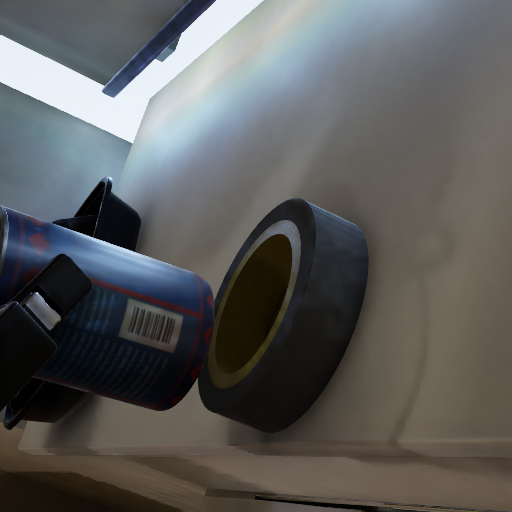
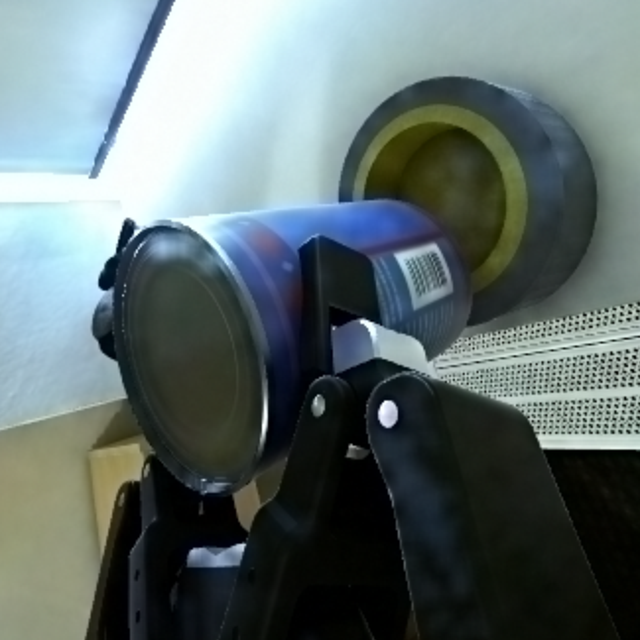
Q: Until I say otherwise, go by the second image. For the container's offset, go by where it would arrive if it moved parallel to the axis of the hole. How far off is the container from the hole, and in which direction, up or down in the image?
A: 33.9 mm down

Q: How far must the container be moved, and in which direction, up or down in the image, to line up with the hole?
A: 33.9 mm up

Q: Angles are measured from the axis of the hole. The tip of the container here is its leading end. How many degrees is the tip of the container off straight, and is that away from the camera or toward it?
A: 9.3°, away from the camera

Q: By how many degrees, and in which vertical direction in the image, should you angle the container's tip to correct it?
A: 3.8° down
